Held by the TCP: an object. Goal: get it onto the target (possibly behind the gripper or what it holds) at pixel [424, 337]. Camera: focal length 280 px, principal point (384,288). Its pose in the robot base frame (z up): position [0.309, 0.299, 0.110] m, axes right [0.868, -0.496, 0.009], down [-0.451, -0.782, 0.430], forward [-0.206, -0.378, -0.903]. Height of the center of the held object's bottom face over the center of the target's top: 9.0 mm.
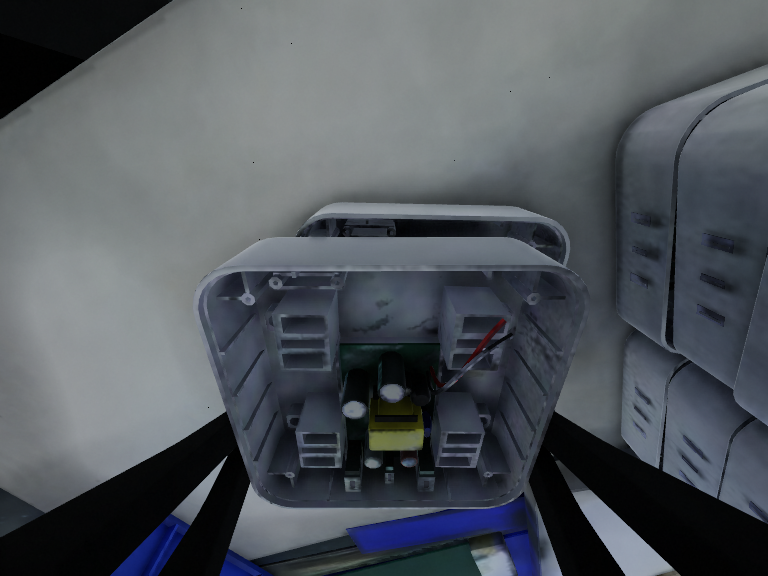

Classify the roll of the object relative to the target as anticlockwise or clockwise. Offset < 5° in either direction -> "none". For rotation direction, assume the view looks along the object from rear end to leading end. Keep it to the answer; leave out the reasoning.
none
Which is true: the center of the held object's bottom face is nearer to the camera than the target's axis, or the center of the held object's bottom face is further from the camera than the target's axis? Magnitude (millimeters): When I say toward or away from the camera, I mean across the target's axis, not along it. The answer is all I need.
further, 2.2 mm
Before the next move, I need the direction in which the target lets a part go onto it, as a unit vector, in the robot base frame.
[0.00, 0.00, -1.00]
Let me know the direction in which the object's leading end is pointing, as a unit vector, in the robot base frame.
[0.01, 0.00, -1.00]
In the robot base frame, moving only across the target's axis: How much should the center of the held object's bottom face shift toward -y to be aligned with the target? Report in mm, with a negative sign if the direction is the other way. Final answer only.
3.3
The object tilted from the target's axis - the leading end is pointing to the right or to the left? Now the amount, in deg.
0°
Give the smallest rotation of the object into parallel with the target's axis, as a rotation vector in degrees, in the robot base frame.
[0, 0, 0]
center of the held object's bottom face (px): (388,361)
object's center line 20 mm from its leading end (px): (389,406)
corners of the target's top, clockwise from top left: (286,210), (583,216), (516,423), (313,421)
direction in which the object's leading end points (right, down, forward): [0.00, -0.43, 0.90]
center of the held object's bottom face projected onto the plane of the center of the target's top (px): (388,346)
